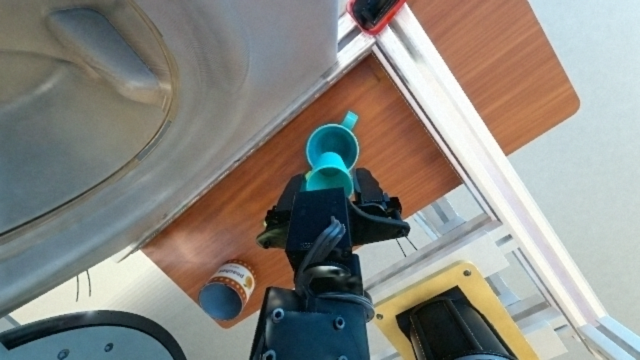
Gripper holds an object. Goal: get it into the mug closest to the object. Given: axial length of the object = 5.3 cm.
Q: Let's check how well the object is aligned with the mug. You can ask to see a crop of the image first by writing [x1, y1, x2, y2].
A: [290, 90, 430, 230]
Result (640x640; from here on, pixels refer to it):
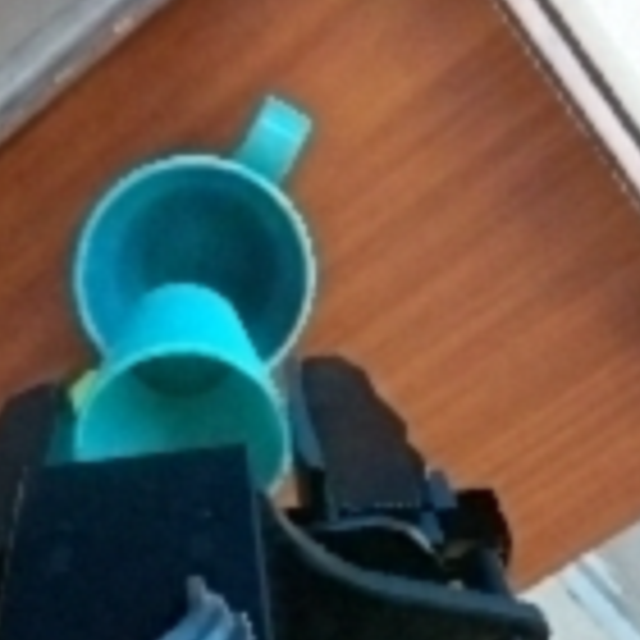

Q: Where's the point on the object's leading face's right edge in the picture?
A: [243, 341]

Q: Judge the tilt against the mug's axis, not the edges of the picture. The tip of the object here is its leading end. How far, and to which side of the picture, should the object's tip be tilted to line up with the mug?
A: 2° to the right

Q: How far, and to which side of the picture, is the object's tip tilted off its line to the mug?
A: 2° to the left

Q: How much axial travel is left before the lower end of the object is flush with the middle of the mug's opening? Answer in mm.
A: Unclear from nearly end-on: probably 2 to 26 mm. A side view would settle it.

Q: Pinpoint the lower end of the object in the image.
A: [181, 341]

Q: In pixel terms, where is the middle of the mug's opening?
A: [192, 280]

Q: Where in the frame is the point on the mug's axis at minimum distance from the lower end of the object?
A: [191, 282]

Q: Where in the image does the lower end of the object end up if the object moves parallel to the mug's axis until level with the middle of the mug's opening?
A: [182, 337]

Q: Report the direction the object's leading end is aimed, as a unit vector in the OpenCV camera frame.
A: [0.04, -0.44, 0.90]

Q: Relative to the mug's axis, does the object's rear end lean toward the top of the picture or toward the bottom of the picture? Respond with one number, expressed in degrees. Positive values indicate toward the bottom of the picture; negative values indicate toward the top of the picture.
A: 12

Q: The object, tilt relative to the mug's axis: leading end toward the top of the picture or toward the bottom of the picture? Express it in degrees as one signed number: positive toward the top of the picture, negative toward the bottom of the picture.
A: 12

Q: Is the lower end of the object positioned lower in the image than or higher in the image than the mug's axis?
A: Lower

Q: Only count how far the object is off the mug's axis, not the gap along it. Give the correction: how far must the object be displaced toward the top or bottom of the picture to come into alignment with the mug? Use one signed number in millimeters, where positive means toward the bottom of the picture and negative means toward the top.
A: -14 mm

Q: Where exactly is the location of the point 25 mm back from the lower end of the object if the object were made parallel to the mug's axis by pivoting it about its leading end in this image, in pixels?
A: [177, 361]

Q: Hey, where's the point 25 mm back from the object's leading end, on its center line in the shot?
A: [181, 385]
